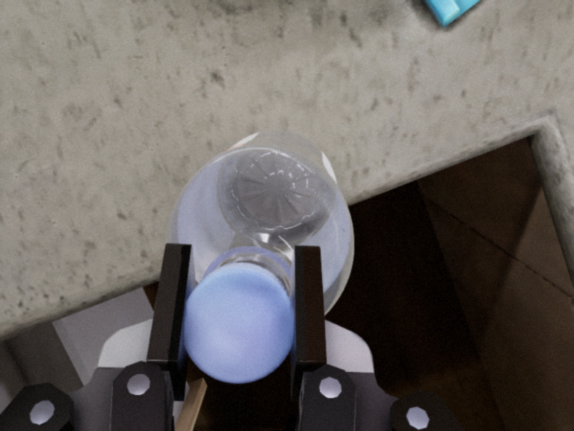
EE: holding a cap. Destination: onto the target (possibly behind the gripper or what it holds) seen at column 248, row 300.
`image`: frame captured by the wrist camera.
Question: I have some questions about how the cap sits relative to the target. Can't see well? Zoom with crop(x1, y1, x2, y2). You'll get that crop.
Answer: crop(170, 210, 340, 380)
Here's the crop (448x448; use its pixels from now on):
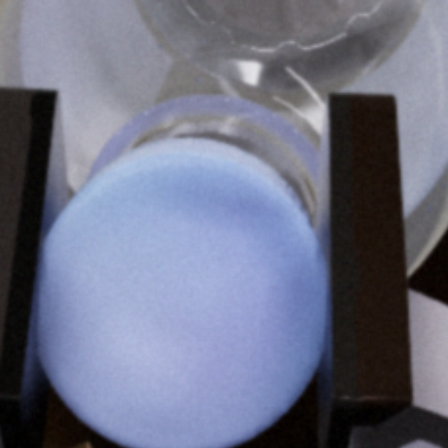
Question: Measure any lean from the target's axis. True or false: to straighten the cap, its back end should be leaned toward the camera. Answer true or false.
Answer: false
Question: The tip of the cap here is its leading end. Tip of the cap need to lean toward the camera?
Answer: Yes
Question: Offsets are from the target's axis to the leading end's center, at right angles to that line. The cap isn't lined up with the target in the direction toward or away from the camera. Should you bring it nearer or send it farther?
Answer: Nearer
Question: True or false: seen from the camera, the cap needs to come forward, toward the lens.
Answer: True
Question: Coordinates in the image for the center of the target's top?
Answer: (206, 236)
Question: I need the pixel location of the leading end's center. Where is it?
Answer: (185, 275)
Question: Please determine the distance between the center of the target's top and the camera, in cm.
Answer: 16.4 cm
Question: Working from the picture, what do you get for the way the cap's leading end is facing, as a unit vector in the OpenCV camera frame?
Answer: [-0.06, 0.04, 1.00]
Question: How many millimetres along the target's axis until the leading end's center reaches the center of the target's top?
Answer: 6.0 mm
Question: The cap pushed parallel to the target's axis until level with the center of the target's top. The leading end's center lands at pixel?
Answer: (191, 255)
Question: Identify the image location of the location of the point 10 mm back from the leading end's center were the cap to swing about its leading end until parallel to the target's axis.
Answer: (175, 312)
